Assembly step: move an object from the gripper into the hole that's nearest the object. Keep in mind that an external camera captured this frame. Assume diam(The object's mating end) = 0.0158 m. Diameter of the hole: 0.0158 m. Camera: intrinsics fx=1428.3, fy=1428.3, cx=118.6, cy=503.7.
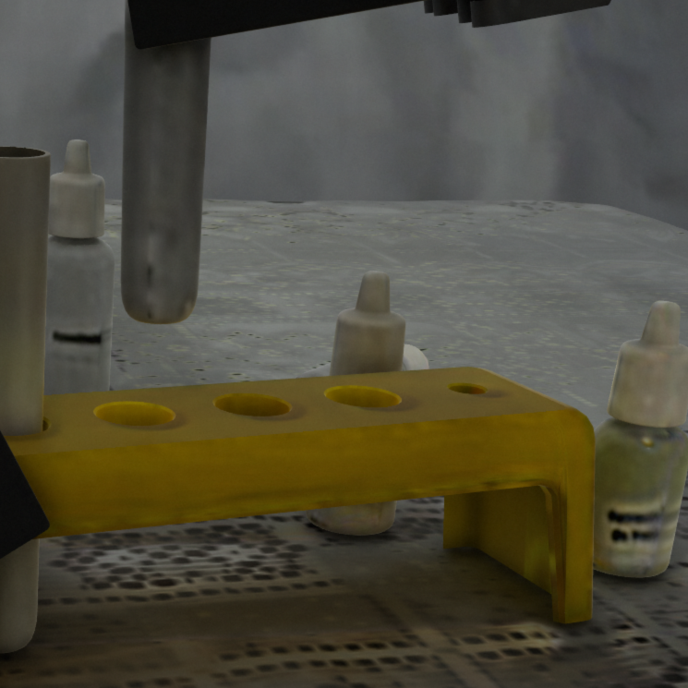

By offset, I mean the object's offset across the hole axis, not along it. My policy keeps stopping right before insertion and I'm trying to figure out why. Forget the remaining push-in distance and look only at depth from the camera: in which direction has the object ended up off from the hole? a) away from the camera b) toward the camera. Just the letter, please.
a
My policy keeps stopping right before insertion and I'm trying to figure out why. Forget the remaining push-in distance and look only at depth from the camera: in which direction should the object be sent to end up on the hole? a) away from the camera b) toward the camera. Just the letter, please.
b
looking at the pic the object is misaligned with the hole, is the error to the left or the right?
to the right
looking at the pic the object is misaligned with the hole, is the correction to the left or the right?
to the left
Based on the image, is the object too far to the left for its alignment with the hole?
No
